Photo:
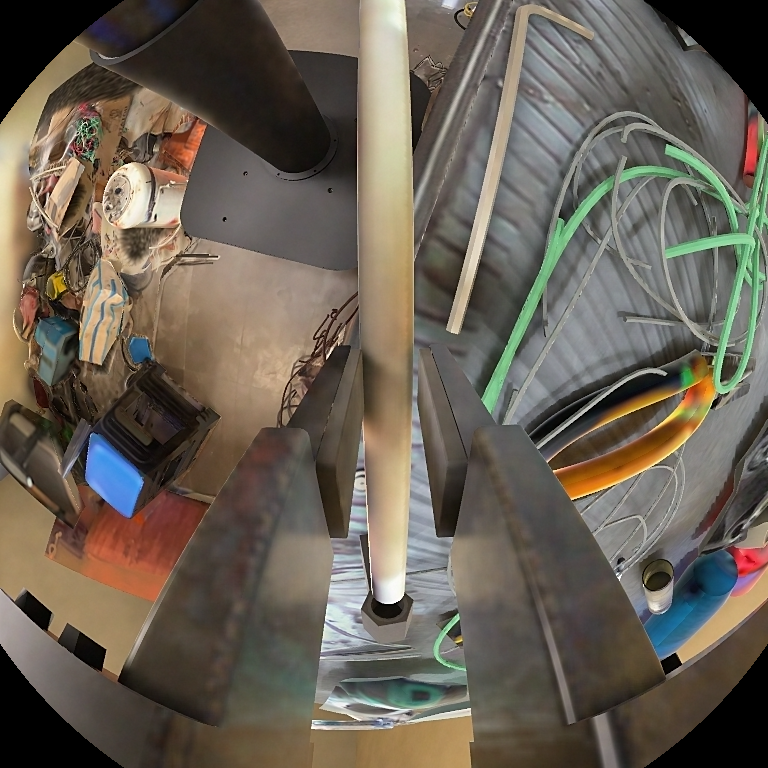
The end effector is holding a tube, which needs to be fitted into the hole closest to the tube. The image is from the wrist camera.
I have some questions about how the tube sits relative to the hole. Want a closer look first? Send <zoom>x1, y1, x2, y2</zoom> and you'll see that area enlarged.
<zoom>320, 510, 470, 660</zoom>
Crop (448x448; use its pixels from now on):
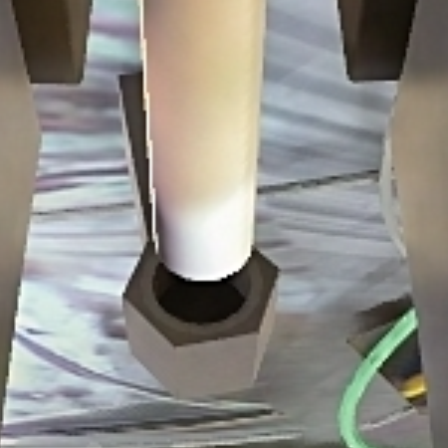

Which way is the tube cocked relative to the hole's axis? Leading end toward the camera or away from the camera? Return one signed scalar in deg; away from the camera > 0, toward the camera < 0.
-4

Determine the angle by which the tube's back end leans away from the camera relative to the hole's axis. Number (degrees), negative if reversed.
4

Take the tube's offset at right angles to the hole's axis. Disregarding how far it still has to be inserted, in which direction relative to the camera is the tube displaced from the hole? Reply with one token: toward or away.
away

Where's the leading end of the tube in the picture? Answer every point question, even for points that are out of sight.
(203, 244)

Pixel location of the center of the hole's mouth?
(201, 282)

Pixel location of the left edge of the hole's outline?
(151, 282)

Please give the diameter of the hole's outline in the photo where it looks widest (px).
98 px

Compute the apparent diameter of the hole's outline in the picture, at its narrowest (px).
80 px

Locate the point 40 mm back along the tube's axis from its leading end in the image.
(203, 72)

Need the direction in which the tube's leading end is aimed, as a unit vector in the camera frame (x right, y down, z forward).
[0.01, 0.95, 0.32]

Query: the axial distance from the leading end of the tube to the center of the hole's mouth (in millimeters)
10.8 mm

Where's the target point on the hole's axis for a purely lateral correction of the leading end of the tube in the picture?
(201, 252)

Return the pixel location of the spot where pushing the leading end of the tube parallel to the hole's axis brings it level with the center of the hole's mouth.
(204, 275)
